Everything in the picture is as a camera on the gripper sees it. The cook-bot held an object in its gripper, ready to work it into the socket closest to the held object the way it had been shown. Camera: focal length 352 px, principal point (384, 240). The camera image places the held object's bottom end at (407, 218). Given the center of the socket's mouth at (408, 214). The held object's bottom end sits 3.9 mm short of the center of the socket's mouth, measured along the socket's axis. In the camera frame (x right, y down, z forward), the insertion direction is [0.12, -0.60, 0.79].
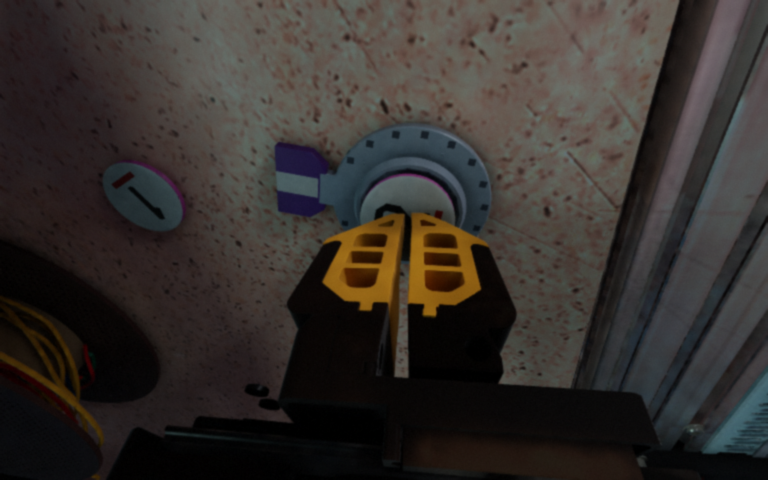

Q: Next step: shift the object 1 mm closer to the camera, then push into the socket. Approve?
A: Not yet. That move goes the wrong way. Swing the object's tail end 7° farther from the camera, pivoting on its leading end. Shift the object 1 mm farther from the camera. Then guide it straight in.
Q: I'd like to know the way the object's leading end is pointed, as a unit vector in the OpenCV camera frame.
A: [0.11, -0.50, 0.86]
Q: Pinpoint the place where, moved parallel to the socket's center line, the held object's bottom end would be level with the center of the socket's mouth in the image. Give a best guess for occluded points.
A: (407, 213)
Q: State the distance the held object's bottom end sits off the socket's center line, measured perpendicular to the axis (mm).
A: 1
